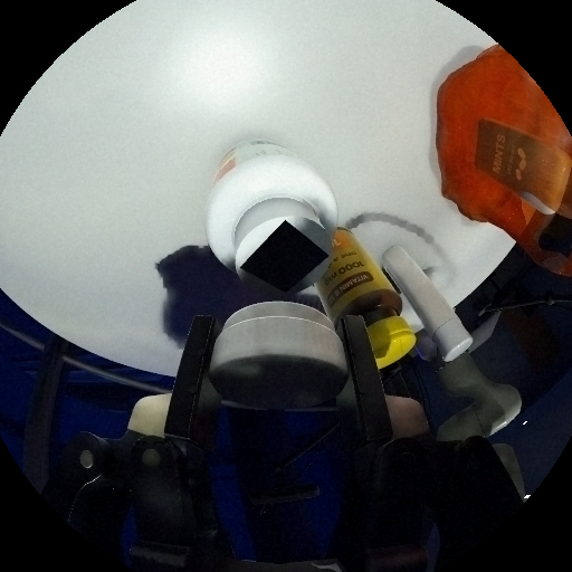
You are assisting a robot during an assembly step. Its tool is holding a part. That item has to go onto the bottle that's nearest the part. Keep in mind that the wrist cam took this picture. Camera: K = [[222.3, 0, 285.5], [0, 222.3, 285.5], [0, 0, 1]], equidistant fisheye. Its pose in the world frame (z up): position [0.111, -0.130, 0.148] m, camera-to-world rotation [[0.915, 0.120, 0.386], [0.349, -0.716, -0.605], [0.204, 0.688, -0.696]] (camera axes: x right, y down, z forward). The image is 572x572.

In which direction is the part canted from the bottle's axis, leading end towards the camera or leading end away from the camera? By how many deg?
5° away

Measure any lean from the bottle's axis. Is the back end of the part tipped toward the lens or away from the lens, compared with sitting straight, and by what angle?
Toward the lens, 5°

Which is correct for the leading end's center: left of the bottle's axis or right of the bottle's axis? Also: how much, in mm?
9 mm left

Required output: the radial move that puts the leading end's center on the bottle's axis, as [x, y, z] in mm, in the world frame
[-0.7, 18.4, 0.0]

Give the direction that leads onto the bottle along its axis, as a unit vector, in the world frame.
[0.00, 0.00, -1.00]

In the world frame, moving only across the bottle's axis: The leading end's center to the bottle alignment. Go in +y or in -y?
+y

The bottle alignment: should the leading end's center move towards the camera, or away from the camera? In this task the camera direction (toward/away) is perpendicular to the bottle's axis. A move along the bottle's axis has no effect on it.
towards

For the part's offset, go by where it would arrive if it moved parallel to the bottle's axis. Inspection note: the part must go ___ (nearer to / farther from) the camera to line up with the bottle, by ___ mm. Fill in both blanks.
Nearer to, 16 mm

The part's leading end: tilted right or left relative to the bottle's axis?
right

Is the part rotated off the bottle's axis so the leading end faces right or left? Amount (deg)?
11° right

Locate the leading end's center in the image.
[279, 341]

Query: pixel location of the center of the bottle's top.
[285, 261]

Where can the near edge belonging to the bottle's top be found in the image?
[276, 217]

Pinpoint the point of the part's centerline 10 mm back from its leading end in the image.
[278, 368]

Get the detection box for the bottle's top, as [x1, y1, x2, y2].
[236, 217, 332, 296]

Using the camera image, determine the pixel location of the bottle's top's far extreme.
[292, 294]

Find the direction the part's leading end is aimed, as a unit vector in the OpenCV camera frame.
[-0.01, -0.66, 0.75]

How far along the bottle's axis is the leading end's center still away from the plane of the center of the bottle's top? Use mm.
18 mm

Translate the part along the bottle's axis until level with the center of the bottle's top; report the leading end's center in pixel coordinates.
[270, 300]

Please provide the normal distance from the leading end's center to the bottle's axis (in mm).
18
